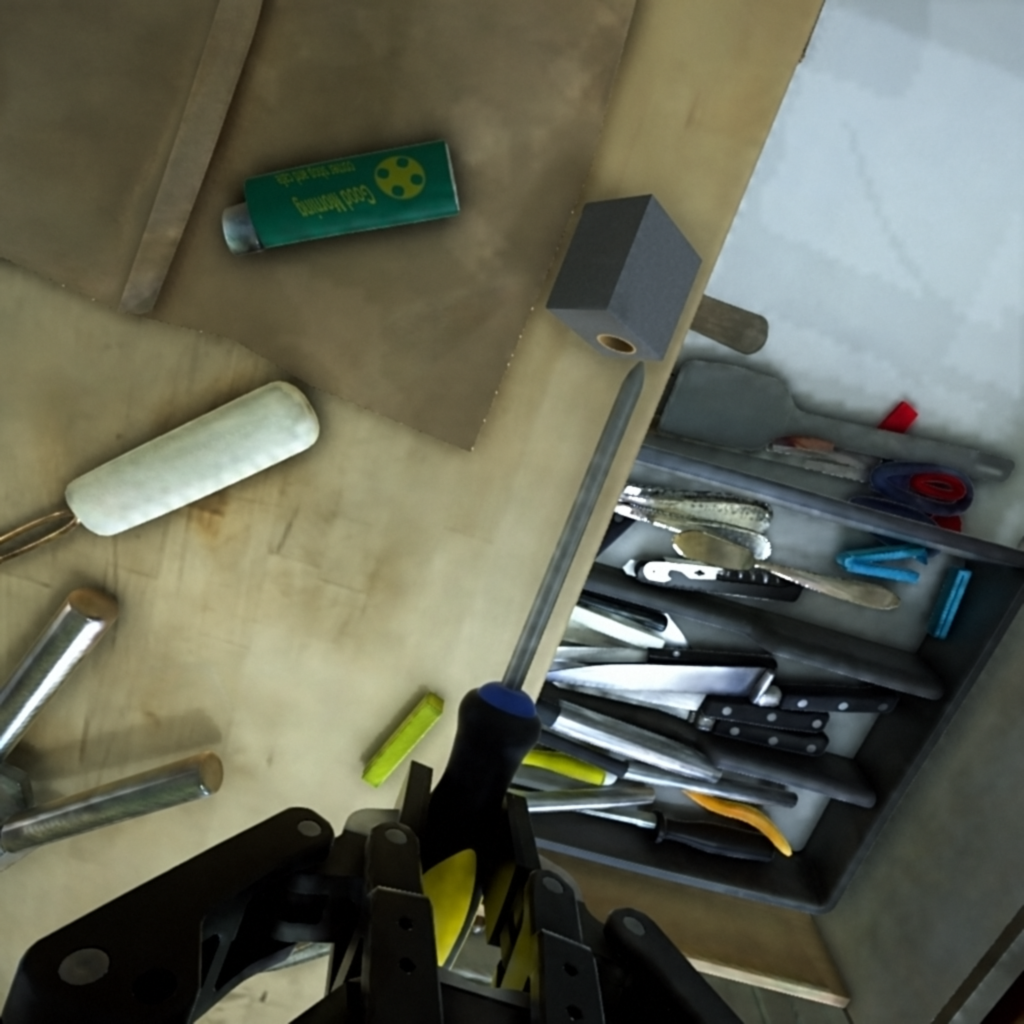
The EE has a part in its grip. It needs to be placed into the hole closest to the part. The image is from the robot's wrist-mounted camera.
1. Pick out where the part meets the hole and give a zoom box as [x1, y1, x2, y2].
[540, 250, 760, 470]
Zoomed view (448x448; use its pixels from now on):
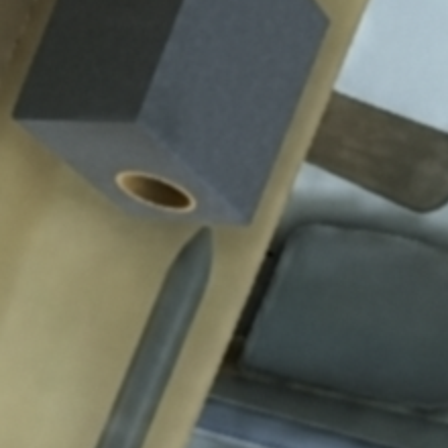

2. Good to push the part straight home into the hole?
Not yet. Move the part 9 mm left and 24 mm away from the camera. Then slide it straight in.
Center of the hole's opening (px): (155, 192)
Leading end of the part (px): (207, 227)
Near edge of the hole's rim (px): (159, 179)
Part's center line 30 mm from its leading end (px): (130, 422)
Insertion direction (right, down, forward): [0.37, -0.93, 0.01]
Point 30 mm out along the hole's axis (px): (88, 363)
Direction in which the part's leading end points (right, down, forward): [0.37, -0.93, 0.01]
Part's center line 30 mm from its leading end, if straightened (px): (131, 422)
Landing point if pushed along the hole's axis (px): (233, 162)
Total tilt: 0 degrees
